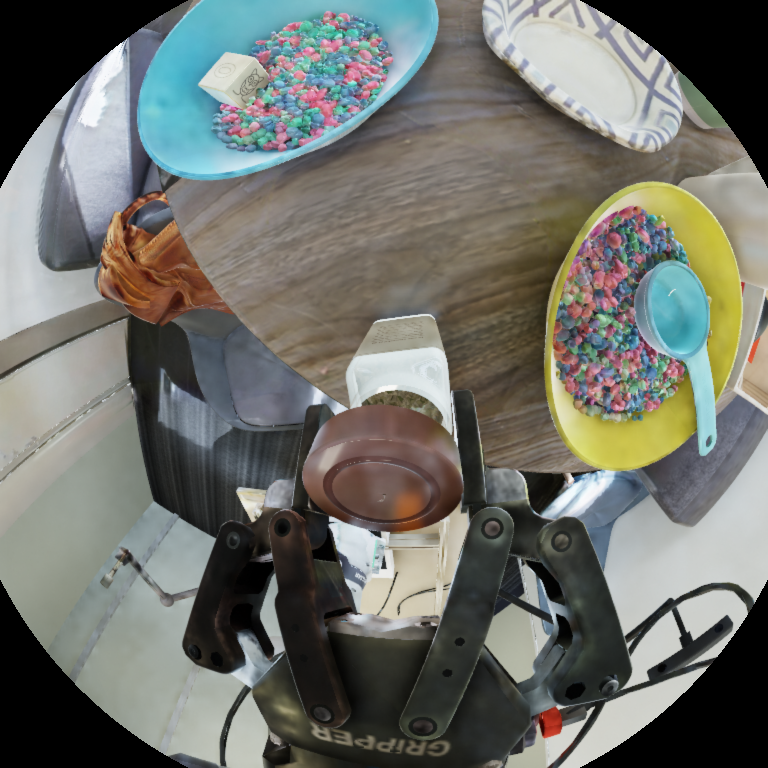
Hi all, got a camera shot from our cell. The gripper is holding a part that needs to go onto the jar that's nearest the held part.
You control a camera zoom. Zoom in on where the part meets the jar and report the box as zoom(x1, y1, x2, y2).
zoom(290, 310, 540, 560)
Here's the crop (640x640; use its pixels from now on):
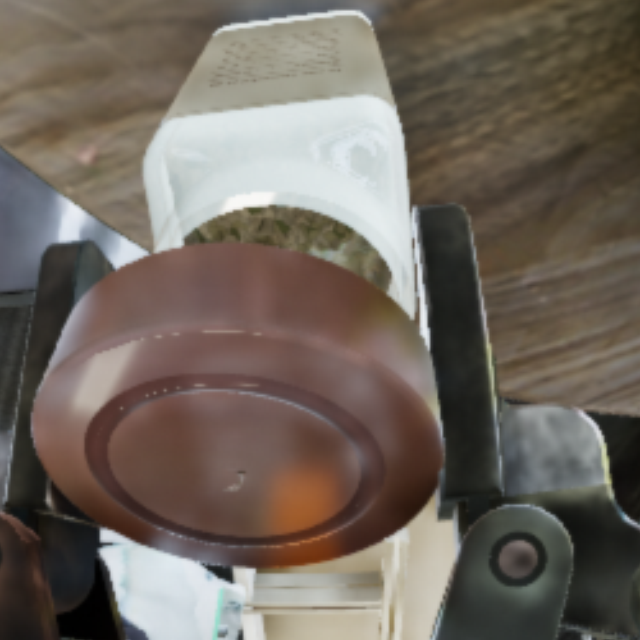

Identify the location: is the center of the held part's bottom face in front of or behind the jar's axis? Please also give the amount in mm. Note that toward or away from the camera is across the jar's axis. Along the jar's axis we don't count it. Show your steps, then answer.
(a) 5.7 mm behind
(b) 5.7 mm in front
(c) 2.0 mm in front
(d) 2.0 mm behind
Leading end at [243, 389], jar at [276, 316]
Gap along the axis ≈ 18.9 mm
Pushed straight on, it lands at [257, 302]
Its miss has a component of 12.0 px toward the viewer
Scale that way ≈ 5.96 px/mm
Offset = 12.0 / 5.96 = 2.0 mm
Answer: c

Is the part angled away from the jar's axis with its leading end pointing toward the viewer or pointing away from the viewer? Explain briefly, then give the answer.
Leading end at [243, 389]
10 mm back along its center line: [234, 457]
If it were straight, that would be at [234, 448]
The difference has a component of 9.4 px away from the viewer
At about 6.44 px/mm, that's 9.4 / 6.44 = 1.5 mm
Its back end leans asin(1.5 / 10) = 9° that way, so its leading end points toward the viewer
Answer: Toward

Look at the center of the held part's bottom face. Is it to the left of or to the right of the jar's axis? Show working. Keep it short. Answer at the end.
Leading end at [243, 389], jar at [276, 316]
Gap along the axis ≈ 18.9 mm
Pushed straight on, it lands at [257, 302]
Its miss has a component of 20.7 px to the left
Scale that way ≈ 7.22 px/mm
Offset = 20.7 / 7.22 = 2.9 mm
Answer: Left
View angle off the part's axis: 49 degrees
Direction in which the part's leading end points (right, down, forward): [0.10, -0.55, 0.83]
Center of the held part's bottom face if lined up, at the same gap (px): [266, 405]
